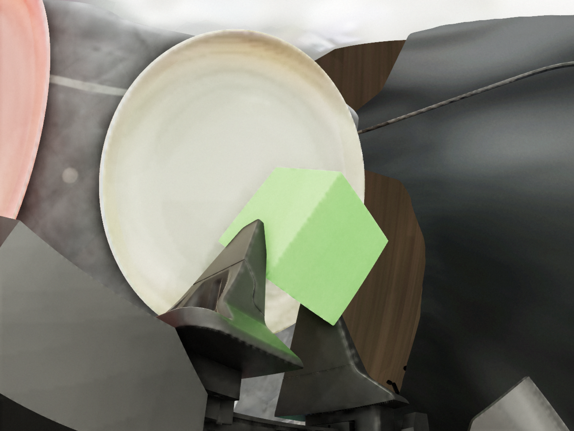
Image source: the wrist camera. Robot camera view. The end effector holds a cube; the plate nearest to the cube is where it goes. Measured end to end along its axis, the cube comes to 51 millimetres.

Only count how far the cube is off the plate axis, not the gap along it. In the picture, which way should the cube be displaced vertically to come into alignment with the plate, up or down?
Up
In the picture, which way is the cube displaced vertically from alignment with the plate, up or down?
Down
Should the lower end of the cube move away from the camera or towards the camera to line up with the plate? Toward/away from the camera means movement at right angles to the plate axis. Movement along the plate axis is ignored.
Away
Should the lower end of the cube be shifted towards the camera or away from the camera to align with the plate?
Away
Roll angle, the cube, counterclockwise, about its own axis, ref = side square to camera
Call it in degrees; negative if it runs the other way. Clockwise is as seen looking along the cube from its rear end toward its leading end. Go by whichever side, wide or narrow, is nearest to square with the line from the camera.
-17
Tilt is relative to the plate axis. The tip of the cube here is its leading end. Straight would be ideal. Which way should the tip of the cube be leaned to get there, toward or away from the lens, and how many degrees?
Toward the lens, 7°
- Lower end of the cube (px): (276, 230)
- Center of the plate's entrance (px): (274, 184)
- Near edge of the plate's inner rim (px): (104, 161)
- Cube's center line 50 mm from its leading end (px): (339, 255)
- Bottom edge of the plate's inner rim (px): (260, 336)
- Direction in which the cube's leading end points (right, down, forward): [-0.55, -0.17, 0.82]
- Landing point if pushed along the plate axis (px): (262, 227)
